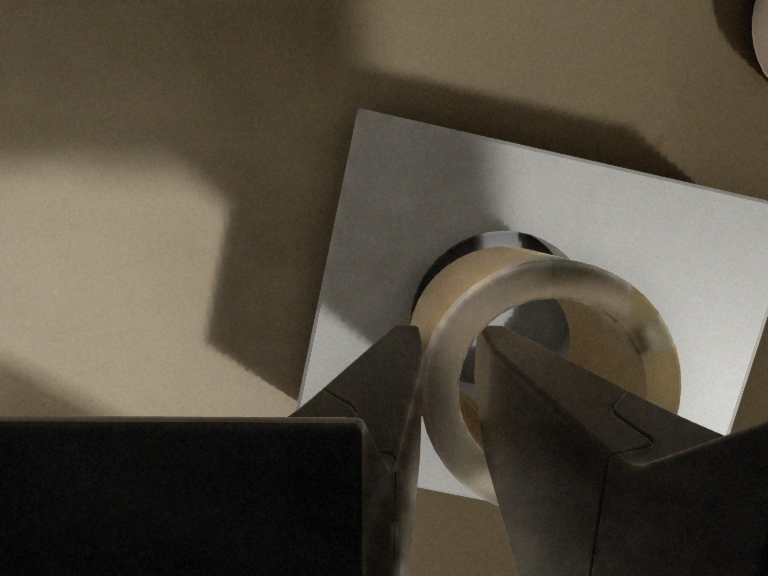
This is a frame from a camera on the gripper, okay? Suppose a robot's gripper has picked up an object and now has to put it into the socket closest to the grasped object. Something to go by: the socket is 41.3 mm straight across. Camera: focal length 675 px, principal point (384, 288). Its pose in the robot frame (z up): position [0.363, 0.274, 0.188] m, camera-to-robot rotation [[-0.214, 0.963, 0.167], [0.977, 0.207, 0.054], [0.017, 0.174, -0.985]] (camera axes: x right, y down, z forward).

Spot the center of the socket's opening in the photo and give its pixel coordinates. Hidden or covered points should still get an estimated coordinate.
(501, 321)
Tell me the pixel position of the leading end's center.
(503, 341)
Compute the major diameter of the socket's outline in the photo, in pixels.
184
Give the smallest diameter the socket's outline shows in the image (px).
175
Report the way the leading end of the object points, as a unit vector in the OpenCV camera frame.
[-0.01, -0.11, 0.99]
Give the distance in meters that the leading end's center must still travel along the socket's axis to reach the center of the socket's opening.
0.0115 m
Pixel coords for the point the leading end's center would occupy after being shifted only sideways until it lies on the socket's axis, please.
(511, 334)
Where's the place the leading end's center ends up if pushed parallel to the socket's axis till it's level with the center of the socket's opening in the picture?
(493, 328)
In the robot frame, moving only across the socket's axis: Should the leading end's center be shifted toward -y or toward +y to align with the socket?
+y
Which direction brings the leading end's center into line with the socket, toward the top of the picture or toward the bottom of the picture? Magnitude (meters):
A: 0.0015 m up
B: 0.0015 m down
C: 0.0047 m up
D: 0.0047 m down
A
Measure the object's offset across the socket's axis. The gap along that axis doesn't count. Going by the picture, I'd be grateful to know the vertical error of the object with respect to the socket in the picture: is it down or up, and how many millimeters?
Down, 1.5 mm
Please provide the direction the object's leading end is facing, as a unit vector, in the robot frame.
[0.06, 0.03, -1.00]
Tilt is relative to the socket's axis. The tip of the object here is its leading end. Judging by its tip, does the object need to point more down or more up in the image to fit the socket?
up
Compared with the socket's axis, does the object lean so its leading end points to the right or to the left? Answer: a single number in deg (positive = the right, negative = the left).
+1
